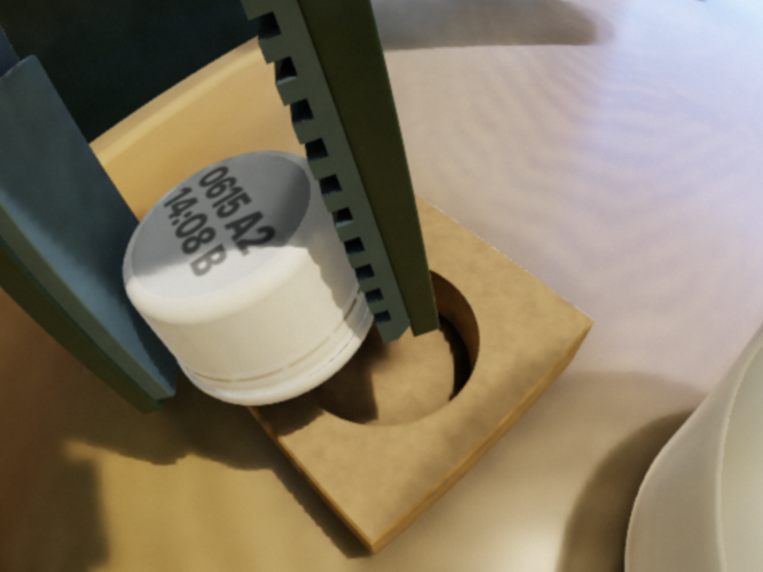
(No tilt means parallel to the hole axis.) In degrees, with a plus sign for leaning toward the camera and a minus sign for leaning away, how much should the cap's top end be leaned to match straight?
+5°
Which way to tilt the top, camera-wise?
Toward the camera.
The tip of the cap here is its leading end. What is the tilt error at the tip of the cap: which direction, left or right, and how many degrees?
Right, 11°
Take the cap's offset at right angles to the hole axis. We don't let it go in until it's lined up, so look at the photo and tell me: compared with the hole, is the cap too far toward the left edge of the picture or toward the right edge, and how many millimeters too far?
Toward the left edge, 15.9 mm
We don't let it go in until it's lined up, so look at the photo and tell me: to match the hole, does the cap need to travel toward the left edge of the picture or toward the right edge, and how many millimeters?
Toward the right edge, 15.9 mm
